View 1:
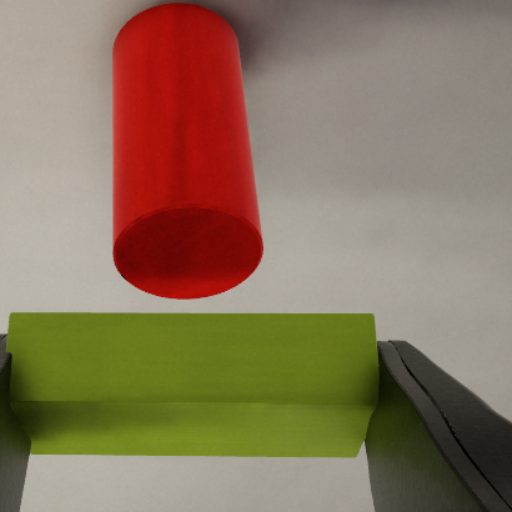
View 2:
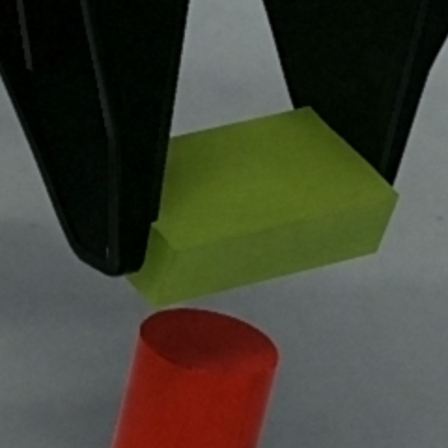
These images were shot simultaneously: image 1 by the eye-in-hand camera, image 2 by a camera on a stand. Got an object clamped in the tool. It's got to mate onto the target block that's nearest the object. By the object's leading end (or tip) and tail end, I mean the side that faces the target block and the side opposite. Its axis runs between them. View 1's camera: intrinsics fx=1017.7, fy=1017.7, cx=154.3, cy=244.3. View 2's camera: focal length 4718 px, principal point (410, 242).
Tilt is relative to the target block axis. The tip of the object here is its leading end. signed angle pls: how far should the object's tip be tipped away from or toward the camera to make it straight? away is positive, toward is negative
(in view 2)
-11°
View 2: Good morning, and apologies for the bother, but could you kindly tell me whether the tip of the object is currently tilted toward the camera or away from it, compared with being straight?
Away
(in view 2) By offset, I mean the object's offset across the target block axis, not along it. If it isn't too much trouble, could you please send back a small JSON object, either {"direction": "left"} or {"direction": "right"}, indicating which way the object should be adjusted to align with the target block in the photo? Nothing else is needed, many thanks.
{"direction": "right"}
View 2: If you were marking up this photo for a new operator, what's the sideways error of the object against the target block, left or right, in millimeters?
Left, 2.0 mm
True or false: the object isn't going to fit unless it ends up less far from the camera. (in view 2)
True
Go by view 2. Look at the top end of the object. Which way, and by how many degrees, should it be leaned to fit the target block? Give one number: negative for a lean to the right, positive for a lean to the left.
+6°
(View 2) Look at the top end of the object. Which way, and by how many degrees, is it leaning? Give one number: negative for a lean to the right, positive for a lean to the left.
-6°
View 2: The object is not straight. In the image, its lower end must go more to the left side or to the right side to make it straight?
right
